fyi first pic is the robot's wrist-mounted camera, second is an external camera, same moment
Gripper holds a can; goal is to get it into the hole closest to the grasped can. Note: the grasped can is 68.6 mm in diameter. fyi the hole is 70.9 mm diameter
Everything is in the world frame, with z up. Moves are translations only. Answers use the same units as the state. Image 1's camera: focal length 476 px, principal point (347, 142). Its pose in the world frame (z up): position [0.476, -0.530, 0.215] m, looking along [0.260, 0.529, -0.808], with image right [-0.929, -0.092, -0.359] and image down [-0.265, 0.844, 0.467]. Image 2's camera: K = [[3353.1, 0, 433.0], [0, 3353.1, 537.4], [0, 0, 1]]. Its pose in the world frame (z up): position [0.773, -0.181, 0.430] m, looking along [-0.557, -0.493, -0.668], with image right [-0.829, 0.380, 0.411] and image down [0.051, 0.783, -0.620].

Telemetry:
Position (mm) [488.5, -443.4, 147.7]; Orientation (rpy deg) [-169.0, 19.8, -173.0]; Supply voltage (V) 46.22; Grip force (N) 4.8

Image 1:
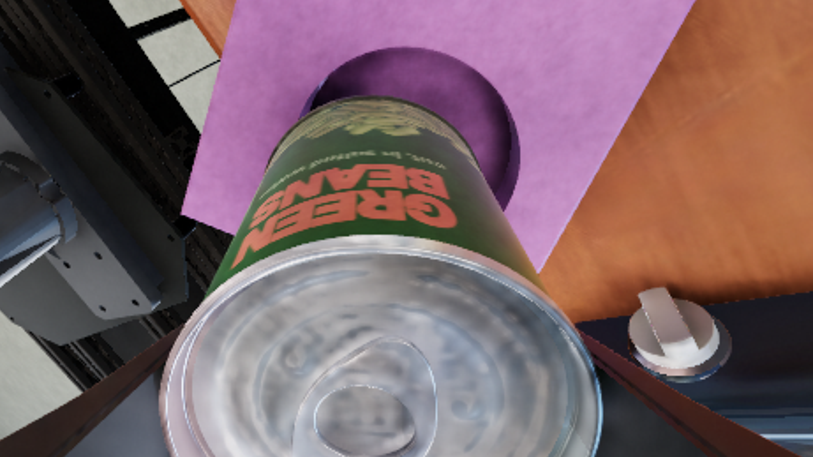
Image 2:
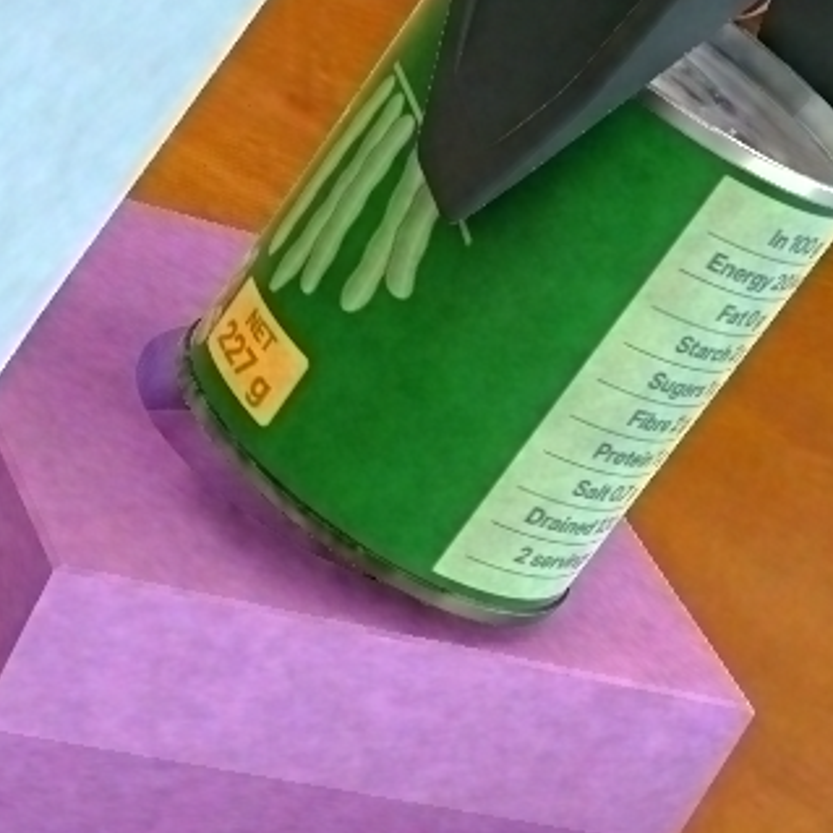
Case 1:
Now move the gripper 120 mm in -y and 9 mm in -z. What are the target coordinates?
[488.5, -563.4, 138.7]

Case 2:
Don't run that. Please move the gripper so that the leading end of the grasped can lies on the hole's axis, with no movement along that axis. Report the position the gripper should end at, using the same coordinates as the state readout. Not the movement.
[482.0, -455.7, 143.3]
